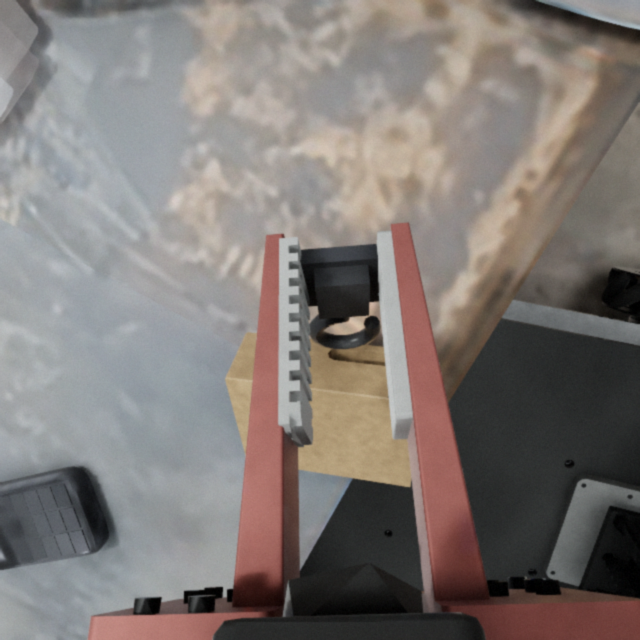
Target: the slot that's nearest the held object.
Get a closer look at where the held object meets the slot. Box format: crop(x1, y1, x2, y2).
crop(240, 180, 480, 420)
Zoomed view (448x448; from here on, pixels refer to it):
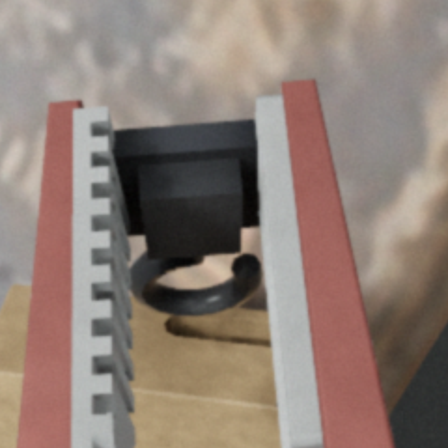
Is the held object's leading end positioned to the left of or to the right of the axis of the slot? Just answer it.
left
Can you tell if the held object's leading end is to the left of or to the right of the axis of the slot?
left
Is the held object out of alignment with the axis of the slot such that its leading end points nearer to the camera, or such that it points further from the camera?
further
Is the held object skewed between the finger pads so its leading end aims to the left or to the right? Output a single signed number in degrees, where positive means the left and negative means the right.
2
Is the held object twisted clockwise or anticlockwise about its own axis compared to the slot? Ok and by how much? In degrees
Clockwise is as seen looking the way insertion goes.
anticlockwise, 13°
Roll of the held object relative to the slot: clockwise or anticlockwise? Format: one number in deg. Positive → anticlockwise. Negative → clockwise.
13
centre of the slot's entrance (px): (228, 330)
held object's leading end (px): (196, 309)
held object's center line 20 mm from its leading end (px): (192, 244)
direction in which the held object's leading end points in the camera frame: [0.07, 0.49, 0.87]
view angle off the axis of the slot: 44°
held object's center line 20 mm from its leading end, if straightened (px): (193, 210)
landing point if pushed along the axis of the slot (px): (196, 331)
